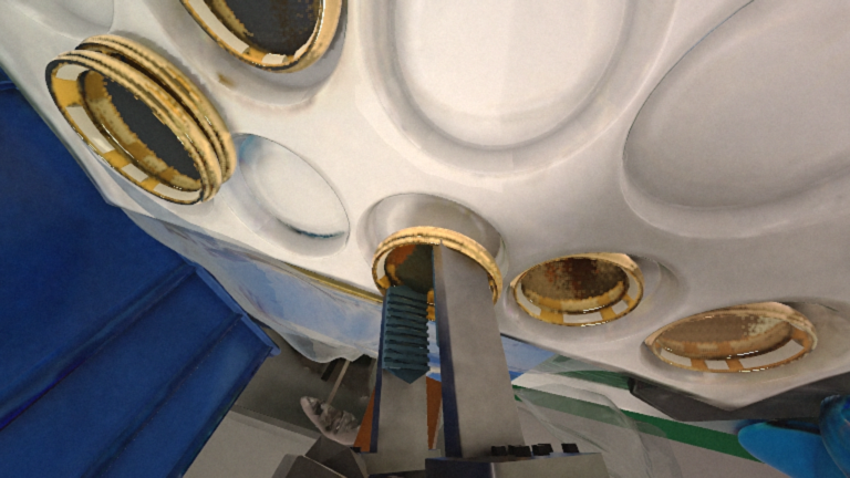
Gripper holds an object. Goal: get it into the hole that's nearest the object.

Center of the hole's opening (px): x=428, y=256
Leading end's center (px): x=436, y=272
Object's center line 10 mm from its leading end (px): x=432, y=287
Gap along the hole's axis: 10 mm
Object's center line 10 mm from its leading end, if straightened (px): x=432, y=287
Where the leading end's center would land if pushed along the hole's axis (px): x=440, y=259
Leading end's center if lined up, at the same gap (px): x=424, y=269
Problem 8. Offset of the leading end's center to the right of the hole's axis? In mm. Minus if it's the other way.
7
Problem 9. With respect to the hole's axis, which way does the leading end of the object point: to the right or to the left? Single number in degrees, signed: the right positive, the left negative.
-1
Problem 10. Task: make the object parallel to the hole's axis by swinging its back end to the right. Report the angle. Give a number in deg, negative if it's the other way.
-1
